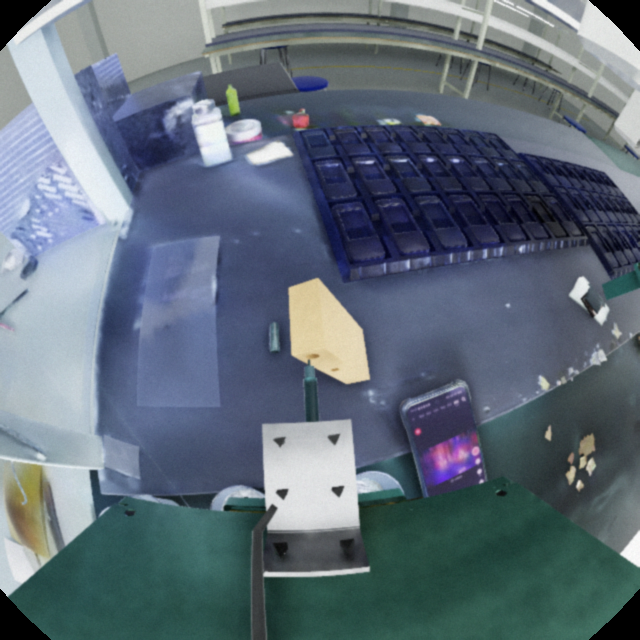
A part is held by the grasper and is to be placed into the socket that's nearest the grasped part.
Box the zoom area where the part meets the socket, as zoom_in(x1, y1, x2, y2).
zoom_in(250, 330, 350, 430)
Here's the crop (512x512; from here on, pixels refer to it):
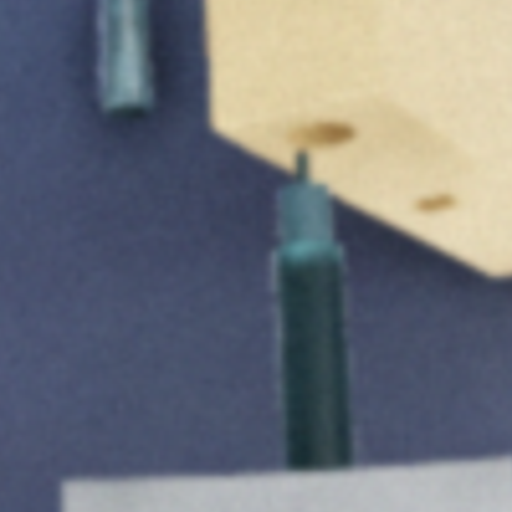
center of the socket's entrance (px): [319, 135]
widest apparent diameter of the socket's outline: 73 px
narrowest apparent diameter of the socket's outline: 24 px
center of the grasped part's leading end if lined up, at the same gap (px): [321, 155]
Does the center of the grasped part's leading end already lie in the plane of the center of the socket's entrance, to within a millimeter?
no
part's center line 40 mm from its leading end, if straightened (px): [325, 444]
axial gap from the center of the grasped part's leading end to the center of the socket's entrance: 2.8 mm
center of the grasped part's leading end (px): [301, 149]
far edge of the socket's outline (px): [320, 147]
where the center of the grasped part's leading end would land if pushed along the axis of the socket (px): [300, 130]
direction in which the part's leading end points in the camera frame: [-0.07, -0.90, 0.42]
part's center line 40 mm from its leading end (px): [318, 445]
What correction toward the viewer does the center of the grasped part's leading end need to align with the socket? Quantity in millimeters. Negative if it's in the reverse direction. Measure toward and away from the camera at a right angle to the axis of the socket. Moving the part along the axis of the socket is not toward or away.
-3.0
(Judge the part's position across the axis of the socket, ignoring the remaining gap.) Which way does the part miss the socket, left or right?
left
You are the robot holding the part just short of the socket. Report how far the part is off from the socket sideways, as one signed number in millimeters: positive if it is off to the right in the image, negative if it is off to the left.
-2.6 mm
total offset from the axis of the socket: 4.0 mm
